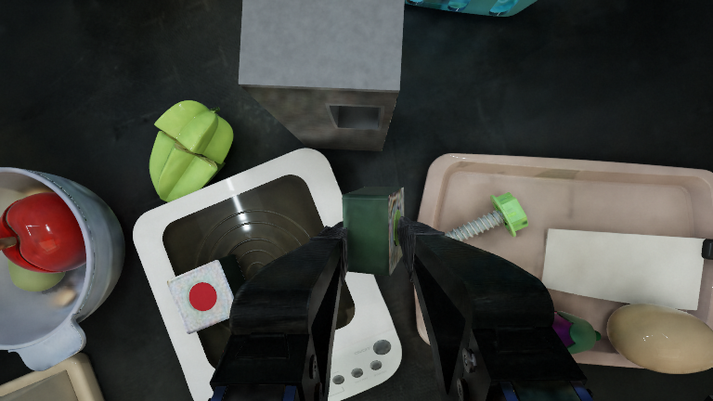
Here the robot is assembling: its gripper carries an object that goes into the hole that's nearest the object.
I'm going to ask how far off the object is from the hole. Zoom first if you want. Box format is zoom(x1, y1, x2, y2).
zoom(190, 10, 460, 280)
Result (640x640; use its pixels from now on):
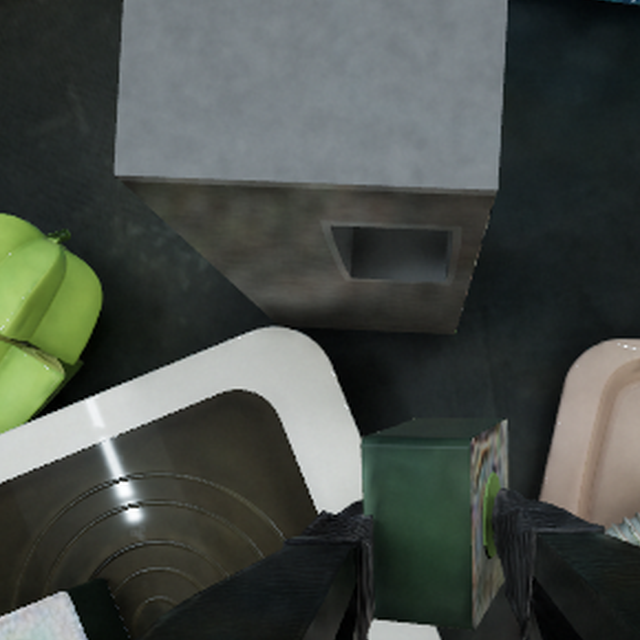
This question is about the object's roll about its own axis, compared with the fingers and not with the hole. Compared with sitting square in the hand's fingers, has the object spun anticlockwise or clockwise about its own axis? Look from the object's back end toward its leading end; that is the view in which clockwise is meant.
Anticlockwise
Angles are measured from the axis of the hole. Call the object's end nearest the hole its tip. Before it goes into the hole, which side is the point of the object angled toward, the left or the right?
It's angled toward the left.
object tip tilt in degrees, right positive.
-5
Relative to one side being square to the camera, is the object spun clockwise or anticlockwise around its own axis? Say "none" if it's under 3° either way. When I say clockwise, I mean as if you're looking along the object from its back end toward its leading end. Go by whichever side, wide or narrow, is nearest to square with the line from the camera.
Anticlockwise
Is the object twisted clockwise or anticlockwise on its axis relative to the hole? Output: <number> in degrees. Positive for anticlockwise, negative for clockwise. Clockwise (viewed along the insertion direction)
+17
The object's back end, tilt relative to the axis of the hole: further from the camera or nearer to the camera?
Further
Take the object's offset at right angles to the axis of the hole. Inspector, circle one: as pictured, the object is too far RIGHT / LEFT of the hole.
Right
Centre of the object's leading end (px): (440, 426)
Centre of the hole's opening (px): (394, 257)
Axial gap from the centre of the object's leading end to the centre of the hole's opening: 35.4 mm
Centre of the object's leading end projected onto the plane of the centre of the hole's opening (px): (449, 260)
